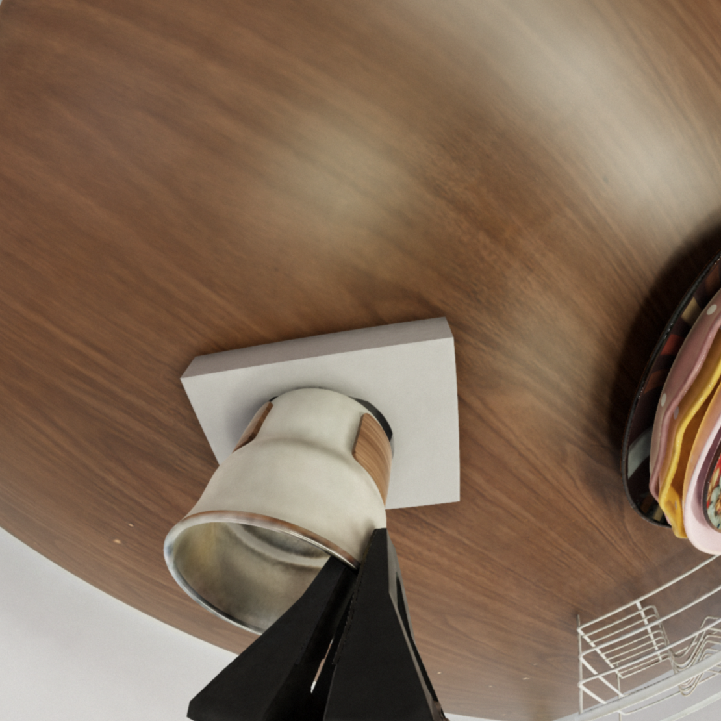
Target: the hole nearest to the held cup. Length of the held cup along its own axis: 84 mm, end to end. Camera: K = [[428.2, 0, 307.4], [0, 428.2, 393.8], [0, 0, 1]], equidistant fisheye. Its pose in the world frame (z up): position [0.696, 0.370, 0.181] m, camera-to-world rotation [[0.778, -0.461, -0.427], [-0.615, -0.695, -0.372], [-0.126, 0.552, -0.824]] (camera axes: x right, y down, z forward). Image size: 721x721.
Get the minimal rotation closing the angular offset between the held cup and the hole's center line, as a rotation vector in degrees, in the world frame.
[5, 5, 0]

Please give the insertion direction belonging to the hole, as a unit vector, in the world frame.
[0.00, 0.00, -1.00]

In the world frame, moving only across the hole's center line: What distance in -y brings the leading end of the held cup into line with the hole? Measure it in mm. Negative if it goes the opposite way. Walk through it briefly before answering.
Move right ≈ 0.2 mm, along [0.72, -0.69, 0.00]
Move away from the camera ≈ 4.8 mm, along [-0.69, -0.72, 0.00]
y: 0.2 × -0.69 + 4.8 × -0.72 = -3.6 mm
=> +3.6

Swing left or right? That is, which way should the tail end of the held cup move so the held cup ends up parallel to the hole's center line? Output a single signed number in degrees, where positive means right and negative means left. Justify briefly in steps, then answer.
Leading end at (321, 445)
50 mm back along its center line: (293, 522)
If it were straight, that would be at (308, 526)
The difference has a component of 15.5 px left
At about 2.55 px/mm, that's 15.5 / 2.55 = 6.1 mm
Its tail end leans asin(6.1 / 50) = 7° that way, so its leading end points right
=> +7

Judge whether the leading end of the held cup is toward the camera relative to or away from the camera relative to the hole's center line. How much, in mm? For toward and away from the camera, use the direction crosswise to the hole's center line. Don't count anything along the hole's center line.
Toward, 4.8 mm

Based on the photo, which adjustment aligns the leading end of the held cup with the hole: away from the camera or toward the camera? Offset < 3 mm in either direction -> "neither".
Away

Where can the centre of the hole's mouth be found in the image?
(321, 447)

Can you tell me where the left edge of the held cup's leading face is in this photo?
(257, 429)

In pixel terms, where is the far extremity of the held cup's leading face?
(313, 491)

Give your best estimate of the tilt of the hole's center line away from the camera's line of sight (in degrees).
41 degrees

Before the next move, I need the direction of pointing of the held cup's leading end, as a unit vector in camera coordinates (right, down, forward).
[0.24, -0.52, 0.82]

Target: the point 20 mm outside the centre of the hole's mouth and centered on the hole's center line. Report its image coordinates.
(316, 476)

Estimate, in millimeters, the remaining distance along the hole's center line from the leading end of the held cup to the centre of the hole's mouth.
3.8 mm

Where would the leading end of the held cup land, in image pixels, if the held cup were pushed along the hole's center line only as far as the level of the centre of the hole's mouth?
(321, 440)
